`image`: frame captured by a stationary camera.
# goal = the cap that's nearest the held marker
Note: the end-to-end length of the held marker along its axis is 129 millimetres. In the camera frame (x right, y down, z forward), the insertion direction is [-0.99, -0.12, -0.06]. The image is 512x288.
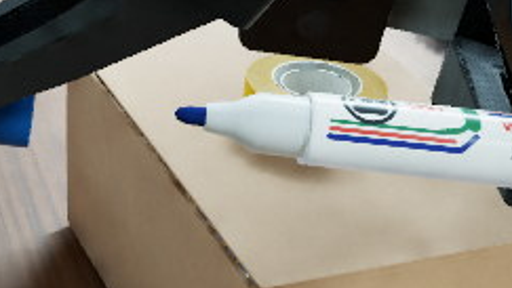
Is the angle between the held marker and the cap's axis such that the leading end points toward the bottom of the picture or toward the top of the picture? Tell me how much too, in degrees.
1 deg down
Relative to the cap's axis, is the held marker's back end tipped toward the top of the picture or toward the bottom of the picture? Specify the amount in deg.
1 deg up
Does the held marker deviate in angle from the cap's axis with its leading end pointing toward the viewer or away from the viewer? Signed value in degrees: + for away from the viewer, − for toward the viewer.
0
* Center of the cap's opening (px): [32, 111]
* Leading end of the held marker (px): [174, 113]
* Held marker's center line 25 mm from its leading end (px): [291, 126]
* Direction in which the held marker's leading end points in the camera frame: [-0.99, -0.11, -0.06]
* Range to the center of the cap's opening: 23.3 cm
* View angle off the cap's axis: 89 deg
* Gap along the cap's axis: 29.4 mm
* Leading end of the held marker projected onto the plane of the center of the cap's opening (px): [34, 96]
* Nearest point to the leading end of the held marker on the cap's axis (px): [173, 128]
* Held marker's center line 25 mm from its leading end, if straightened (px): [291, 127]
